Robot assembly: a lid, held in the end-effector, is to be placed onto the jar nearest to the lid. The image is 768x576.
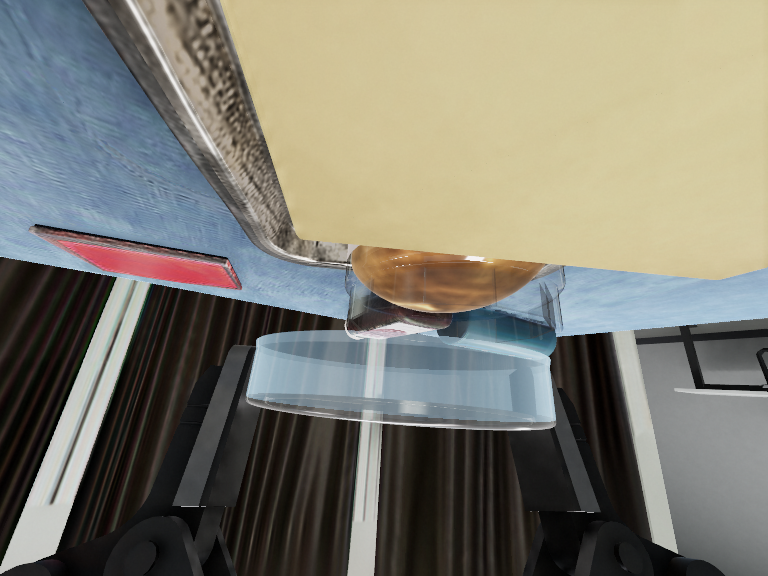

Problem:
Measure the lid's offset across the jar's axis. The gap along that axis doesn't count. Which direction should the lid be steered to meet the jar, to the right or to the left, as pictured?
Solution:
It should be steered to the right.
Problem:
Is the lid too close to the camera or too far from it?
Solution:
Too close
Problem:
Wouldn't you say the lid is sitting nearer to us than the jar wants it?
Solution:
Yes
